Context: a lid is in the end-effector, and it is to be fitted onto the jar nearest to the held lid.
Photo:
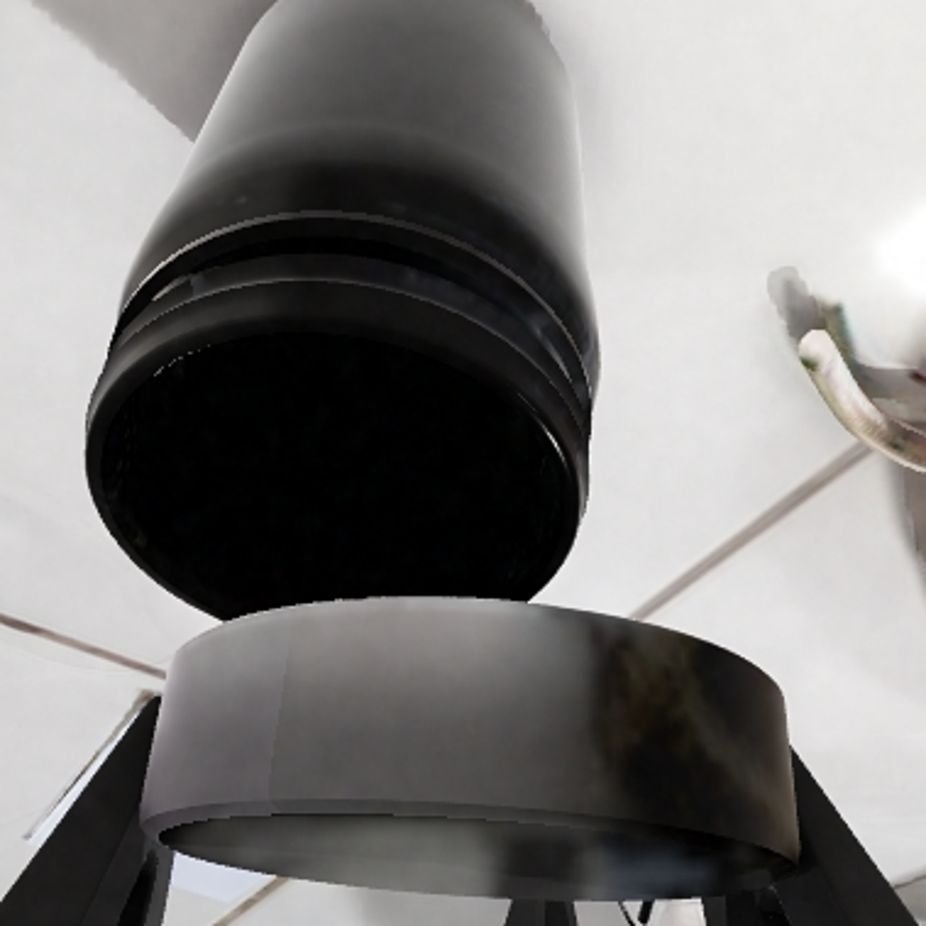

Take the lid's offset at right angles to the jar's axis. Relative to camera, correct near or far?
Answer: Near

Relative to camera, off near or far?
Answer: Far

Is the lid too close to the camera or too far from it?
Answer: Too far

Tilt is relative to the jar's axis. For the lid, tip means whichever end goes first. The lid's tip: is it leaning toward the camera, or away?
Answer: toward

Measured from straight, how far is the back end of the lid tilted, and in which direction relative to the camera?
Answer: 16°, away from the camera

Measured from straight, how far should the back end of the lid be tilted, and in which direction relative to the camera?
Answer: 16°, toward the camera

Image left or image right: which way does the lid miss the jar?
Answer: Image right
